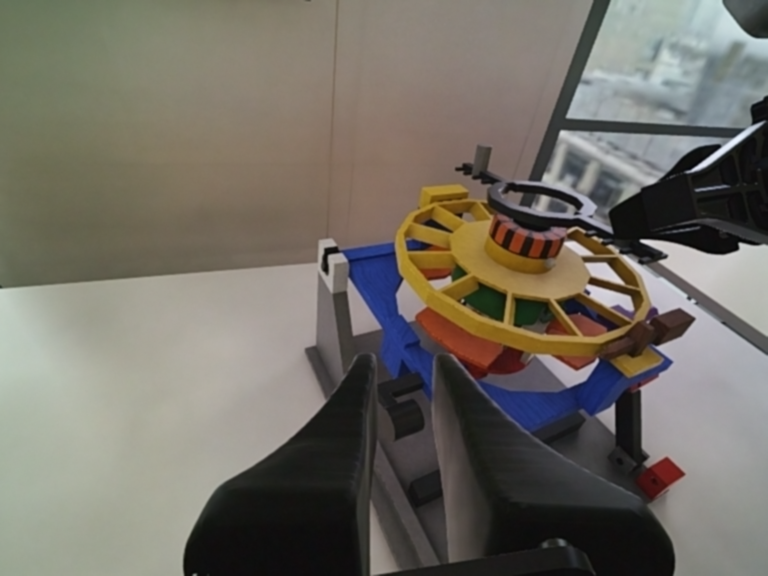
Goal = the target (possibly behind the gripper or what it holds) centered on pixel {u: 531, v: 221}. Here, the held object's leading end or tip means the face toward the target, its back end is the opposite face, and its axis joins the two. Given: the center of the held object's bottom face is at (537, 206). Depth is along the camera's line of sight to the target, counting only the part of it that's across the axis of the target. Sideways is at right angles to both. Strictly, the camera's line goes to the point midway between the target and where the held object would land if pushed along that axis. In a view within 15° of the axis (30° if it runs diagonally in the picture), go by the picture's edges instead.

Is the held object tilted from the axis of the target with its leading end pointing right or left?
Right

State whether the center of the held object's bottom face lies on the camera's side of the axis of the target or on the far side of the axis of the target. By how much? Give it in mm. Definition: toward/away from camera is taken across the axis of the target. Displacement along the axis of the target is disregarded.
Camera's side, 0.7 mm

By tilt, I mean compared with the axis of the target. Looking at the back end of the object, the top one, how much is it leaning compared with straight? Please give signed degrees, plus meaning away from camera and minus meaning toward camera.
+2.5°

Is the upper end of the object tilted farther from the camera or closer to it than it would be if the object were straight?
farther

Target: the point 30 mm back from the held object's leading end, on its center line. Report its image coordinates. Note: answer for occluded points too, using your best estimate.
(548, 171)

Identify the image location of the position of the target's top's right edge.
(567, 232)

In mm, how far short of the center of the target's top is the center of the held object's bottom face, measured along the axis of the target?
15.0 mm

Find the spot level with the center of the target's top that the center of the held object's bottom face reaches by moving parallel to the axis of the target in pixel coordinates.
(531, 222)
